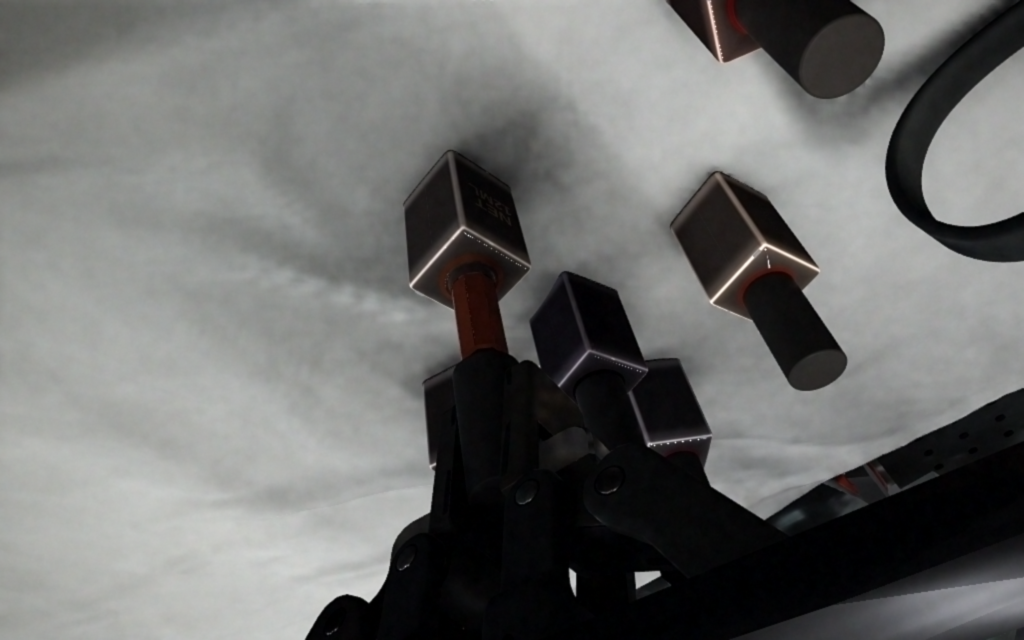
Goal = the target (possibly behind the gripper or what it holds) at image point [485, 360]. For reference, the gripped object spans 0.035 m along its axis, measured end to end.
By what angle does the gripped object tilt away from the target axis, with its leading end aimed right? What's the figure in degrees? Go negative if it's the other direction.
0

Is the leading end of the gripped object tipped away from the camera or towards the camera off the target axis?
towards

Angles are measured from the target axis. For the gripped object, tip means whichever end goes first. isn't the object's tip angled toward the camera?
yes

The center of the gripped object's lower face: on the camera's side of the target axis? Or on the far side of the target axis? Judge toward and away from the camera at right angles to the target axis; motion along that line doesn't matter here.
camera's side

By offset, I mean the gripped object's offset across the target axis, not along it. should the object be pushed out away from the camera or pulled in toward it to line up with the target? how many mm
pushed out away from the camera, 3 mm

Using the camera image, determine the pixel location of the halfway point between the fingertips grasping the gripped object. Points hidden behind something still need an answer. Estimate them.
(513, 414)

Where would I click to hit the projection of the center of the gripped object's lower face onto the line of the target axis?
(488, 381)

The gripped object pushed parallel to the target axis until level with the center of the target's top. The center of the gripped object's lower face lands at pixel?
(483, 352)

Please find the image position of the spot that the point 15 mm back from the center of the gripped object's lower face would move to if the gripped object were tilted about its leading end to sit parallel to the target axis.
(494, 420)

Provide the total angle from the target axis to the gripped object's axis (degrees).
3
